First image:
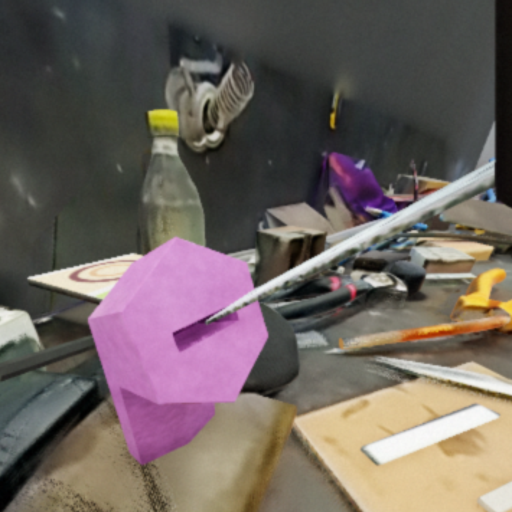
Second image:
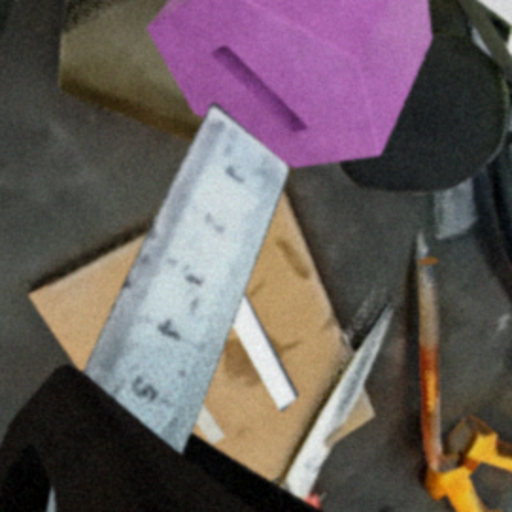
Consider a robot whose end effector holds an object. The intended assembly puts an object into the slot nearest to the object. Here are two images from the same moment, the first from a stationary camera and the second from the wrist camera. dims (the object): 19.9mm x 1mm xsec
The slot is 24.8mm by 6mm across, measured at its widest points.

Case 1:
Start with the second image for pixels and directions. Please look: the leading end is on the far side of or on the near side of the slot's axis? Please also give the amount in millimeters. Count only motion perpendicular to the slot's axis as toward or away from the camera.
4 mm to the near side
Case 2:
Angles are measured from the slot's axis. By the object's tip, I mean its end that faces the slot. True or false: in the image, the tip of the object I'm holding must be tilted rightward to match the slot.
True
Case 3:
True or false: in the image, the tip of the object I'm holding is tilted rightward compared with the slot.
False
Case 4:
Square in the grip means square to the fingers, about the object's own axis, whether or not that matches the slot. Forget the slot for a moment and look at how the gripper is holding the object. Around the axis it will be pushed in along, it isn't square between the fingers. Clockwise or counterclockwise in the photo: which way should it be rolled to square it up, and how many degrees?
clockwise, 7 degrees
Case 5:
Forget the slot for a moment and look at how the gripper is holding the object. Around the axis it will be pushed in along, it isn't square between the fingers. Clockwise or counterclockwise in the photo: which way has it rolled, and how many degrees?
counterclockwise, 7 degrees
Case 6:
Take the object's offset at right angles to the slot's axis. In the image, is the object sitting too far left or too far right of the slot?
Right
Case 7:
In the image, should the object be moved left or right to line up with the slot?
Left
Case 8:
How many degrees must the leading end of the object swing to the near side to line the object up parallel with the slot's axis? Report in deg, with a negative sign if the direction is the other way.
+11
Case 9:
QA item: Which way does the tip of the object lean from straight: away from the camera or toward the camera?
The tip leans 11° away from the camera.
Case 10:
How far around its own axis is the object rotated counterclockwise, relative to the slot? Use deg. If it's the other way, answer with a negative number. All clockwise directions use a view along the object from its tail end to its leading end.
+6
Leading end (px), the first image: [230, 307]
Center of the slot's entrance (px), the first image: [208, 326]
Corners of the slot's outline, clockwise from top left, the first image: [171, 333], [234, 302], [239, 320], [179, 352]
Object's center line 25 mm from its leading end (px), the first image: [305, 268]
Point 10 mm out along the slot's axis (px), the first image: [229, 325]
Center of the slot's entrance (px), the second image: [260, 91]
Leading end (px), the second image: [253, 134]
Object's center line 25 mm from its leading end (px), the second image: [204, 246]
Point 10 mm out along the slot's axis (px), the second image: [236, 129]
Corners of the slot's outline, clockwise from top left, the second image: [209, 52], [226, 44], [310, 128], [291, 132]
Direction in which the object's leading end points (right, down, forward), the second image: [0.29, -0.74, 0.60]
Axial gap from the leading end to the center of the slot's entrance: 11 mm
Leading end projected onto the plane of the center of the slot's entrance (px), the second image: [279, 90]
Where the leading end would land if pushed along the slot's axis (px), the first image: [206, 310]
